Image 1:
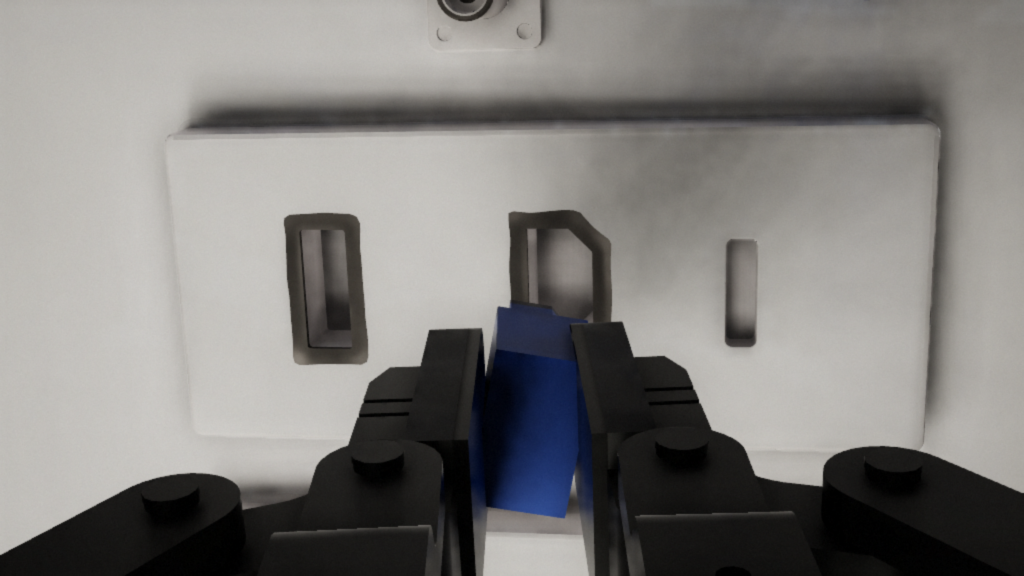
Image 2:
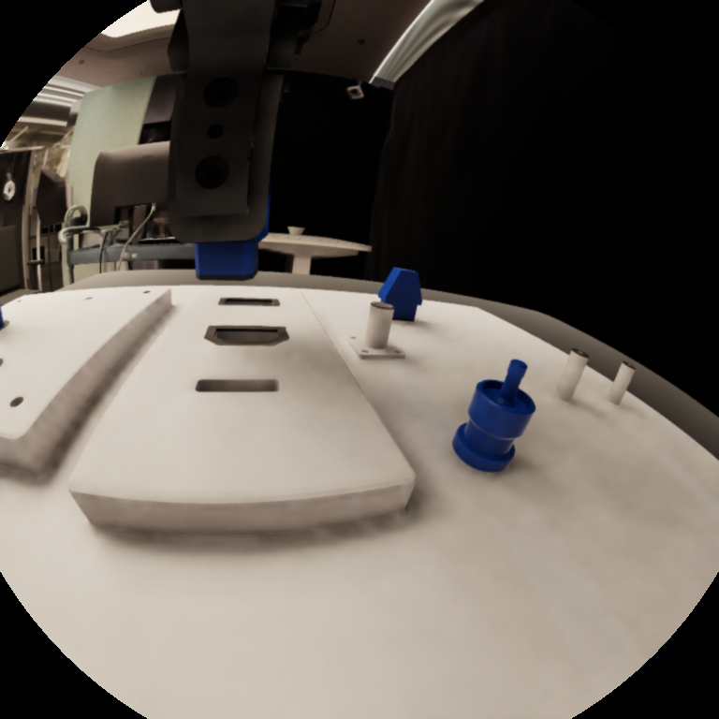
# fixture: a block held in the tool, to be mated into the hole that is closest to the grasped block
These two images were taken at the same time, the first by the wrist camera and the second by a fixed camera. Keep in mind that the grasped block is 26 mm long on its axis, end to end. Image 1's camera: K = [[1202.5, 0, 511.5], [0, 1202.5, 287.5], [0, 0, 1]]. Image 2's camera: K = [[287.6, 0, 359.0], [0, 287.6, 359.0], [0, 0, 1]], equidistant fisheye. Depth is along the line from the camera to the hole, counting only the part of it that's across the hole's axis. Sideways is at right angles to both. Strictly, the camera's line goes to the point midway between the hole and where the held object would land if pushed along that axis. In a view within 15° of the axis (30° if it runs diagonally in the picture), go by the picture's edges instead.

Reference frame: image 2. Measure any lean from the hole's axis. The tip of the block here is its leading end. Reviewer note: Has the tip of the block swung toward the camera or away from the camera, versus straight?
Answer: The tip has swung 8° away from the camera.

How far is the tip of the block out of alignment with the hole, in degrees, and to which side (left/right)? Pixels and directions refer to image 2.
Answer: 5 degrees, right

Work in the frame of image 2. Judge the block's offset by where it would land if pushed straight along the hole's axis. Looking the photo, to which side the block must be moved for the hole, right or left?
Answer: Right

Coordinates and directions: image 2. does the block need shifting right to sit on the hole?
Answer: yes

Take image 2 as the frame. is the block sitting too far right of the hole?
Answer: no

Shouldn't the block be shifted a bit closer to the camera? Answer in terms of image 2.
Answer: Yes
